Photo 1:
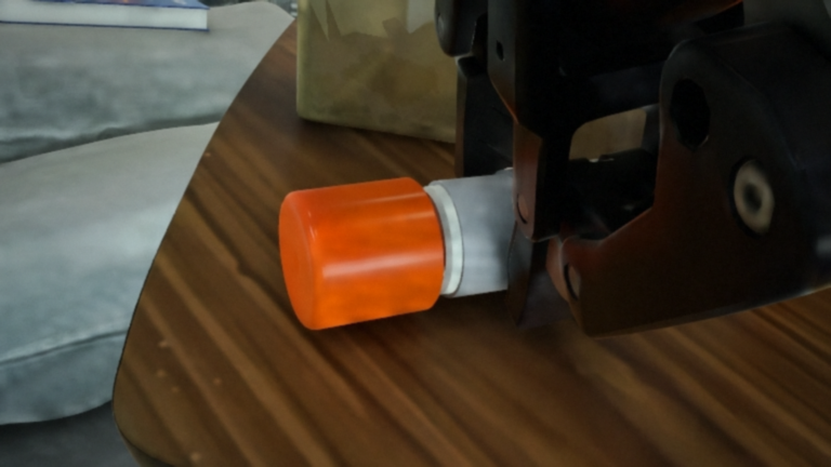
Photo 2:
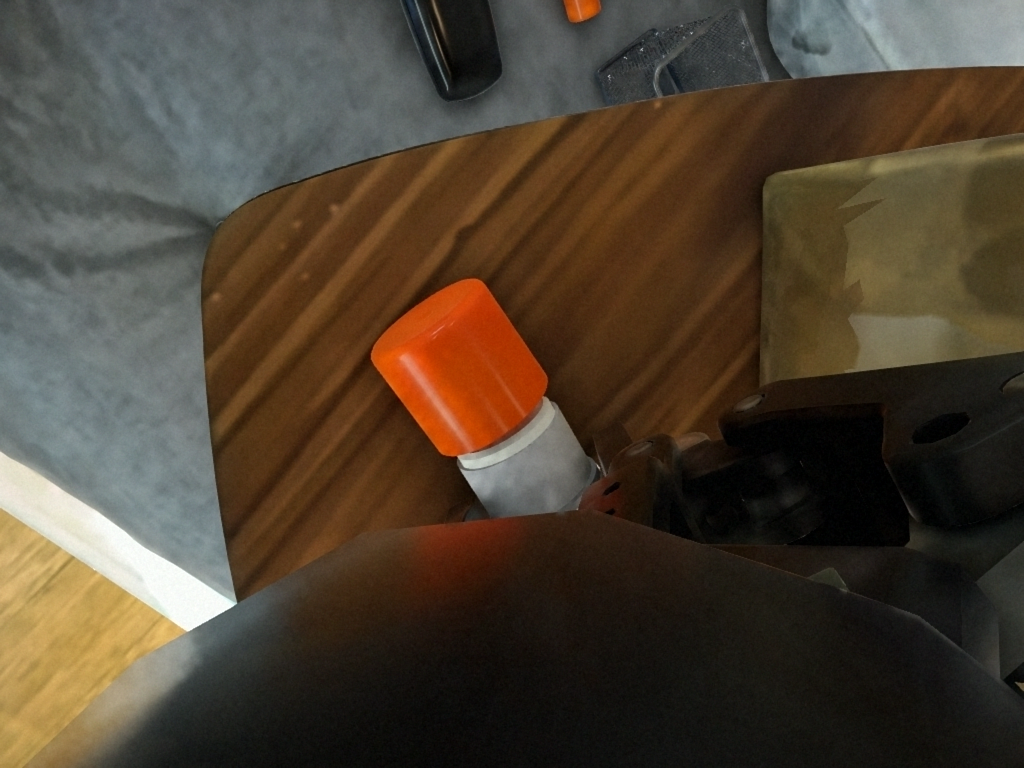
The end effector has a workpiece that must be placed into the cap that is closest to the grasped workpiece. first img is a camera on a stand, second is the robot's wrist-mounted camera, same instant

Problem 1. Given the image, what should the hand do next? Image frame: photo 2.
Tilt the workpiece's back end 4 deg to the right, pivoting on its leading end. Then slide it straight in.
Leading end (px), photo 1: (426, 241)
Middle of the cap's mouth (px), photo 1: (414, 243)
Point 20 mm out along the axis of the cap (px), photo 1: (500, 229)
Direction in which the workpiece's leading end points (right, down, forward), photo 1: [-0.94, 0.12, -0.32]
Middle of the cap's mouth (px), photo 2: (493, 412)
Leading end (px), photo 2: (499, 422)
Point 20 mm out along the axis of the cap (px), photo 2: (543, 482)
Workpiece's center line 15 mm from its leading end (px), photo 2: (534, 478)
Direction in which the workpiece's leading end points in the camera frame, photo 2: [-0.49, -0.82, -0.30]
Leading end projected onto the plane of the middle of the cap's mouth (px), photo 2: (492, 412)
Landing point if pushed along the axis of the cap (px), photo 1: (415, 243)
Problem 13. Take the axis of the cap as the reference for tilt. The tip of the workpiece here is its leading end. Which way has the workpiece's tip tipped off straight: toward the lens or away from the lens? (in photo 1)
Away from the lens, by 4°.
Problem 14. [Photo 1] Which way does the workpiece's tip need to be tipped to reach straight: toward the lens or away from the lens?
Toward the lens, by 4°.
